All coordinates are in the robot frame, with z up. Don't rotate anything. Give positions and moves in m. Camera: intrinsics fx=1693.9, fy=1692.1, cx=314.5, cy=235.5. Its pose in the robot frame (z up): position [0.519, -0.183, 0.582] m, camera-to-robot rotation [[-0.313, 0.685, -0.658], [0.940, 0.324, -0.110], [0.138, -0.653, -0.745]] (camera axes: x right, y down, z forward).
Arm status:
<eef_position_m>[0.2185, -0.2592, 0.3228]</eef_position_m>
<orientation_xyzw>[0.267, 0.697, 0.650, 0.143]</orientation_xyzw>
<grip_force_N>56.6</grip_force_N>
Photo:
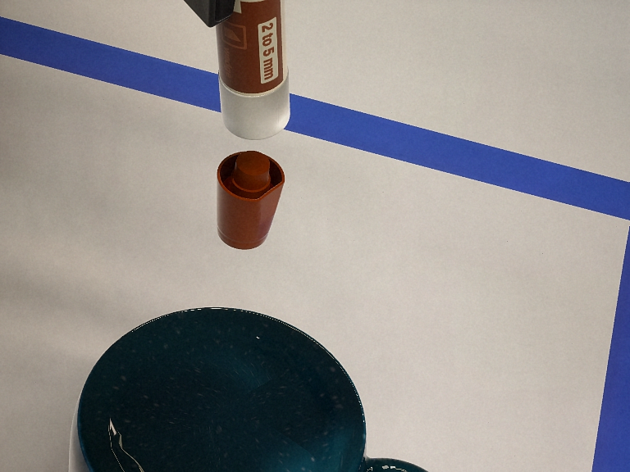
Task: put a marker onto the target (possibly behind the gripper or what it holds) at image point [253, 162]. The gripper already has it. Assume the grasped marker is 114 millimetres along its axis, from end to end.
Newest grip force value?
56.6 N
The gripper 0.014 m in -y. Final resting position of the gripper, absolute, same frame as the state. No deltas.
[0.2185, -0.2732, 0.3228]
